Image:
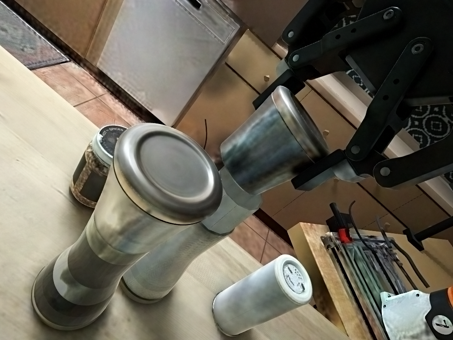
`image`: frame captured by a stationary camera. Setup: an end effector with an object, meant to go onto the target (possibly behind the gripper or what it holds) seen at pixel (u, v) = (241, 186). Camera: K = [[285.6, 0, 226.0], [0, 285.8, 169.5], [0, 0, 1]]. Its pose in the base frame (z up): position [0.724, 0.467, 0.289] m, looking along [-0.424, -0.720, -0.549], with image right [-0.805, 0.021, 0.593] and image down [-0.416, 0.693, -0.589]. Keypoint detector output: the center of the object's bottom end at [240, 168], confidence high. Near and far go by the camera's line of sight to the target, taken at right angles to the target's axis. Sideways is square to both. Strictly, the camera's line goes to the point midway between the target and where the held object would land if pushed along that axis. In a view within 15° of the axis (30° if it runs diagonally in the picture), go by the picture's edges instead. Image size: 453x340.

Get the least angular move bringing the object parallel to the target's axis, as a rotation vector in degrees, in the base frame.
[-3, 13, 0]
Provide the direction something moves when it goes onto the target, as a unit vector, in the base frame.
[0.00, 0.00, -1.00]
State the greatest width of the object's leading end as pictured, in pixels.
63 px
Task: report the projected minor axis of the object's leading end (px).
23 px
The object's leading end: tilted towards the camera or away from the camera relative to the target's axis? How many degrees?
Towards, 9°
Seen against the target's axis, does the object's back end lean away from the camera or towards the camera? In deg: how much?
Away, 9°
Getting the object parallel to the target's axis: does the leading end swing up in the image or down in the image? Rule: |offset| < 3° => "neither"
Down
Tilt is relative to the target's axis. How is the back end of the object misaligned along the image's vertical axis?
Tilted down
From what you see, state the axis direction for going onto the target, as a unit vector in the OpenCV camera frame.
[-0.59, 0.59, 0.55]
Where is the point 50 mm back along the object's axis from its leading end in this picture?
[295, 131]
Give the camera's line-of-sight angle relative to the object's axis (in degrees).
68°
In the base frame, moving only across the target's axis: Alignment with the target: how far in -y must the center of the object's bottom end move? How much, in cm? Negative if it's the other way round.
-0.9
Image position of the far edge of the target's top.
[251, 176]
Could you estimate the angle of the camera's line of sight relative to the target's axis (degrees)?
57°
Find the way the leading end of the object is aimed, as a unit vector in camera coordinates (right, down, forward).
[-0.76, 0.51, 0.41]
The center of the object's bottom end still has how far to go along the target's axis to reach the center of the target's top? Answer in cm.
0.8 cm
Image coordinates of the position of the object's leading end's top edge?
[222, 142]
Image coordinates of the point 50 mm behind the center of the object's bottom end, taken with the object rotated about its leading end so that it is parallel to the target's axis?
[286, 124]
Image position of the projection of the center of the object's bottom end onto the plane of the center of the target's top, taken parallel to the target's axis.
[233, 174]
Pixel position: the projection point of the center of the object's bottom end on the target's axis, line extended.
[248, 180]
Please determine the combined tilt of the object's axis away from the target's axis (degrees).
13°
